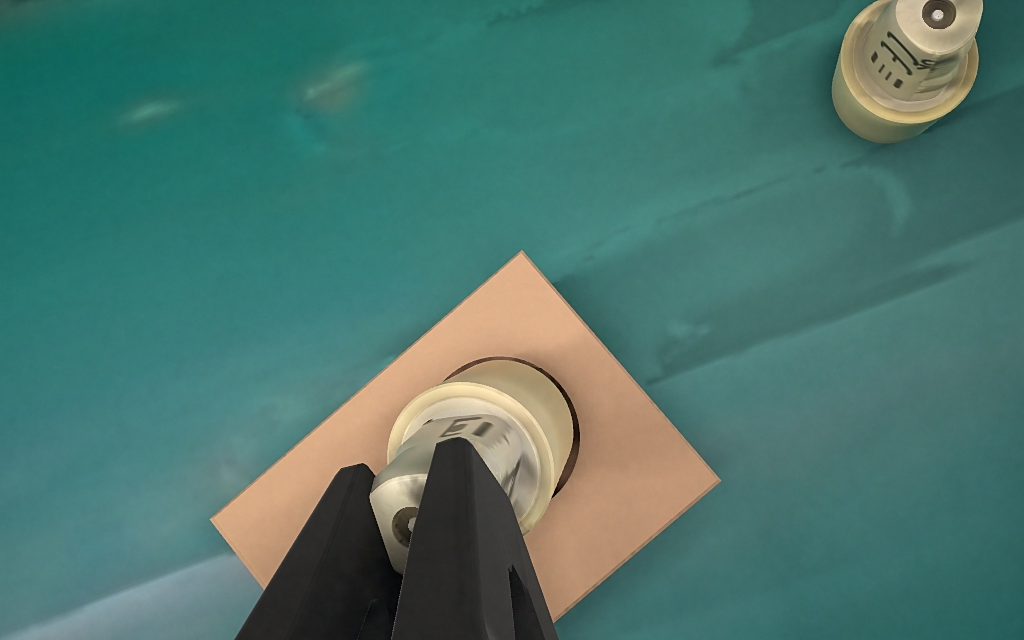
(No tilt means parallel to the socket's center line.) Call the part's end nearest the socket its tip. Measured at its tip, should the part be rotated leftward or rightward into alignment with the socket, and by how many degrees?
Leftward, 7°
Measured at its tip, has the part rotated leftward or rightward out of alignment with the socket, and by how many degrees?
Rightward, 7°
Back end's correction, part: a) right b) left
a
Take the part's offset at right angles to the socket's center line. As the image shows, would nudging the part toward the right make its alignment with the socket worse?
Yes
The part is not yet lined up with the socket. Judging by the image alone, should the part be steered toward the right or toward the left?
Toward the left
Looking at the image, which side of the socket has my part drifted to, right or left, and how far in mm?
Right, 2 mm
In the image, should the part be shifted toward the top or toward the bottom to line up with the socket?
Toward the bottom
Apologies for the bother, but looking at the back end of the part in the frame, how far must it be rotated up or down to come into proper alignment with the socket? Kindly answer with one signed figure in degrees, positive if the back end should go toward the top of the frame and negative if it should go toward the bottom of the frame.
+16°
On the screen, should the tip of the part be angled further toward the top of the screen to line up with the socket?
No
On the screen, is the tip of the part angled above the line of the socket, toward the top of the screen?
Yes
